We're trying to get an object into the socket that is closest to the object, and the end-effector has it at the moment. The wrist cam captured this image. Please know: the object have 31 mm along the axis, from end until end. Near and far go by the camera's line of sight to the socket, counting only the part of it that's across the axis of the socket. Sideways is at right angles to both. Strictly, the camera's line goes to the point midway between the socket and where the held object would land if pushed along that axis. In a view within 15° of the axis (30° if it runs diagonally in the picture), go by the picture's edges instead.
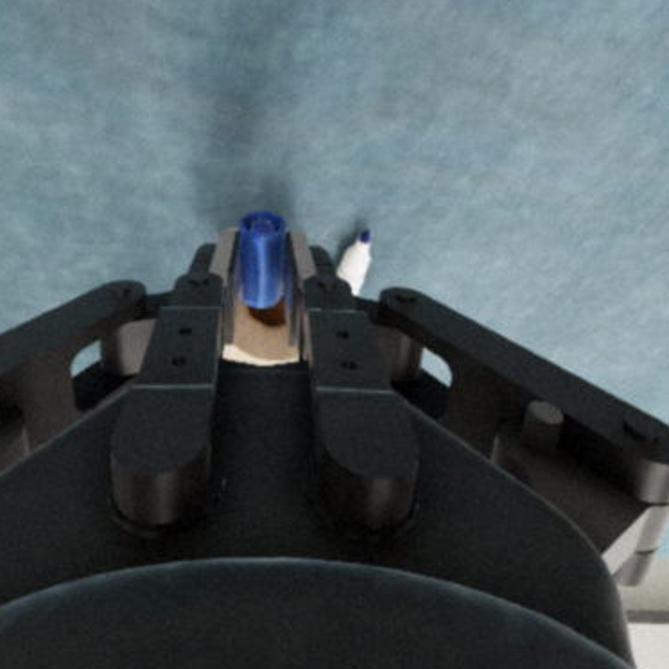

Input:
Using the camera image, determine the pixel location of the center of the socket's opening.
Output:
(272, 300)
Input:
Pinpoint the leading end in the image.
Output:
(260, 294)
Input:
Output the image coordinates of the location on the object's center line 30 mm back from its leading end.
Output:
(262, 225)
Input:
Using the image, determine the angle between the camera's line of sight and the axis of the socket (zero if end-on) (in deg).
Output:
25 degrees
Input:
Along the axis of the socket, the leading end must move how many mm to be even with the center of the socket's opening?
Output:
4.7 mm
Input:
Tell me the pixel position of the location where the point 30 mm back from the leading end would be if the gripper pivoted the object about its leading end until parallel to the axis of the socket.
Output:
(274, 256)
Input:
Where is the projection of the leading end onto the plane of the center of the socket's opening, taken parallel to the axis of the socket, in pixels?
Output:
(258, 299)
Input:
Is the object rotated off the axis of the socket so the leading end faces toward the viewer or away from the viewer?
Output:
toward
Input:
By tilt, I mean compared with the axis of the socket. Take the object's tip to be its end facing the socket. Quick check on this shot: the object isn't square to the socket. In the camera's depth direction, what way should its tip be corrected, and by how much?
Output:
Away from the camera, 22°
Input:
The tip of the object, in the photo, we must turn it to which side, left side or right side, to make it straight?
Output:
left
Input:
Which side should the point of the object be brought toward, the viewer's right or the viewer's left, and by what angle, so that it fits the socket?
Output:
The viewer's left, 15°
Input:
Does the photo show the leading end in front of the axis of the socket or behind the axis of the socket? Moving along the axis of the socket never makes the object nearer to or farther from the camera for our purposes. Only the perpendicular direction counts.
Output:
in front
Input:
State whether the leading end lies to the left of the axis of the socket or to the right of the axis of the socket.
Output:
left
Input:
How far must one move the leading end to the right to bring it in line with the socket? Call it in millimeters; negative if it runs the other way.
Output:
5.0
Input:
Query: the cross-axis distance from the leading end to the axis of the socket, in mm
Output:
5.3 mm
